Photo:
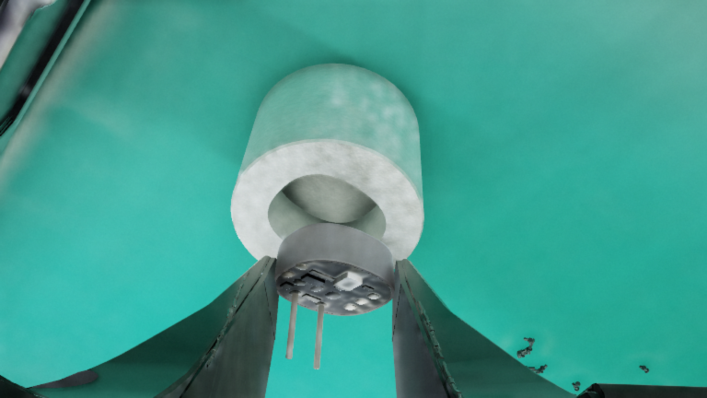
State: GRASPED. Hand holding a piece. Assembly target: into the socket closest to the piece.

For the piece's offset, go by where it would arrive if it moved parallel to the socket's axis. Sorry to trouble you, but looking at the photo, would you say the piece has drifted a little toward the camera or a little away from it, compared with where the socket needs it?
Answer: away
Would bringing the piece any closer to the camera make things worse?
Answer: No
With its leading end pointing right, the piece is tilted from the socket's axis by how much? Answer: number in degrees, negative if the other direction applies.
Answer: -2
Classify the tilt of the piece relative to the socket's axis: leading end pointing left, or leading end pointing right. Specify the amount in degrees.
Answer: Left, 2 deg
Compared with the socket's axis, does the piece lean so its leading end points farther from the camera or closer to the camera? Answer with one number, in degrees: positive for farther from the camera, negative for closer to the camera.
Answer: -16
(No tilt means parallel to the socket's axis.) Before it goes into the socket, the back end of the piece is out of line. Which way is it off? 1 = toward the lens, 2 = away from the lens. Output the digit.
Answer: 2
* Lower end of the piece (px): (336, 250)
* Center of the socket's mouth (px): (326, 221)
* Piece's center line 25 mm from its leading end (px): (329, 351)
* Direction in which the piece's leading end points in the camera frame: [0.04, -0.82, 0.57]
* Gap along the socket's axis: 0.74 cm
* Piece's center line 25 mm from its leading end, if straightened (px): (328, 334)
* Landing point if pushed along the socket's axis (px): (338, 230)
